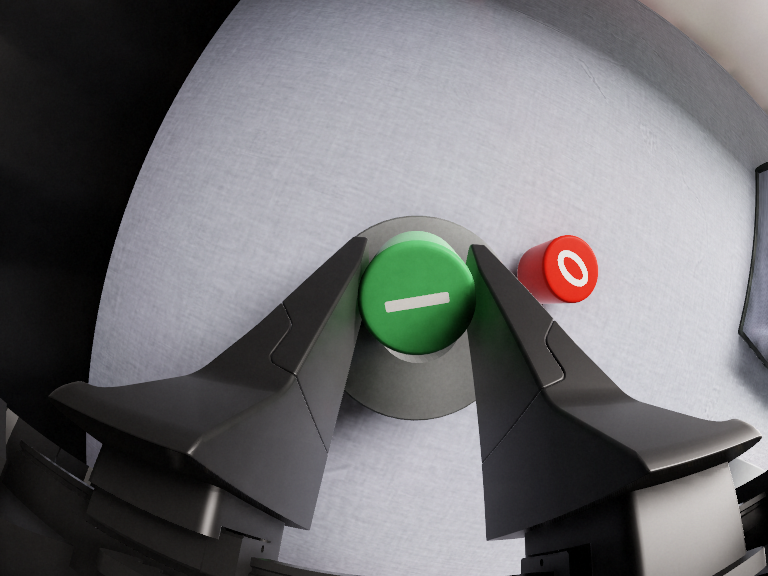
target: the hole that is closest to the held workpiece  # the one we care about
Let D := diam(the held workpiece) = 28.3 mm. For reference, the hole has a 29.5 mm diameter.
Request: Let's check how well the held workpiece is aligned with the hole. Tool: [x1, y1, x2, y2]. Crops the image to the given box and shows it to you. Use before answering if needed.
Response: [320, 160, 570, 410]
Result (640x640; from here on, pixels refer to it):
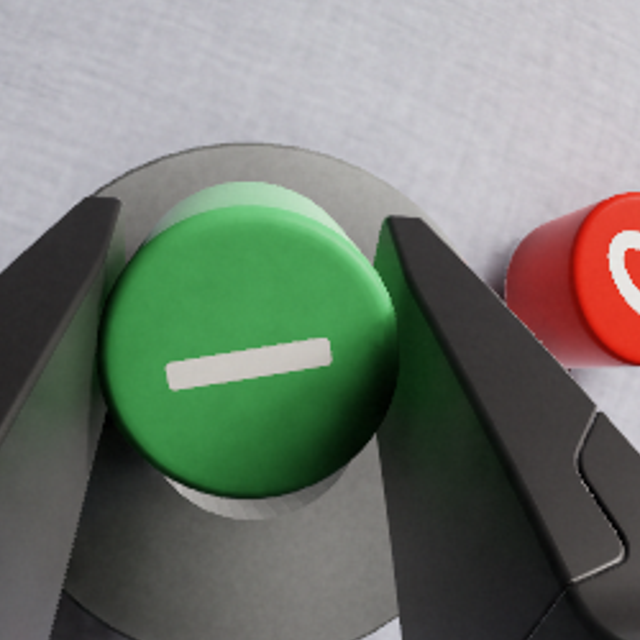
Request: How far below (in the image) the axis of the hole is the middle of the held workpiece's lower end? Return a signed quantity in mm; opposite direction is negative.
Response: -14.1
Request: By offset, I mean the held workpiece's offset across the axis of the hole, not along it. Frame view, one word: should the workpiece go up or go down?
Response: down
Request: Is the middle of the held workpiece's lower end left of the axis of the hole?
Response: Yes
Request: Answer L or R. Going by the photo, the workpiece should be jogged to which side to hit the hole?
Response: R
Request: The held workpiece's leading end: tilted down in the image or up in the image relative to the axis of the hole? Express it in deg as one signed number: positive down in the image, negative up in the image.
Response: -17
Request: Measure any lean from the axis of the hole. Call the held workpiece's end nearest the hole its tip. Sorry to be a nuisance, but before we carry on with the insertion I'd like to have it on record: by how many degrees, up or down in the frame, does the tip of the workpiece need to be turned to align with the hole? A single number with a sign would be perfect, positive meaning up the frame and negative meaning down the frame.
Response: -17°
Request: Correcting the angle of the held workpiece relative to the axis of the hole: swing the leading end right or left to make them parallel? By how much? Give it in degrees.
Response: 5 degrees left
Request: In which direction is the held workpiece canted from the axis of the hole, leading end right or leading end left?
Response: Right
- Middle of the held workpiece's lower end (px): (246, 295)
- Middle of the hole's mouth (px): (254, 408)
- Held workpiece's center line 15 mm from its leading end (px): (247, 325)
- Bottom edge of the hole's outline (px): (254, 519)
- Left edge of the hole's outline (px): (141, 408)
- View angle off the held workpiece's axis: 12 degrees
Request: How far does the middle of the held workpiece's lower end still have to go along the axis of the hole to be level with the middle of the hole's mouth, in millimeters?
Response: Can't tell exactly from nearly end-on: about 0 to 10 mm. A side view would help.
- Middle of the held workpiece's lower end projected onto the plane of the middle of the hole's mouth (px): (241, 300)
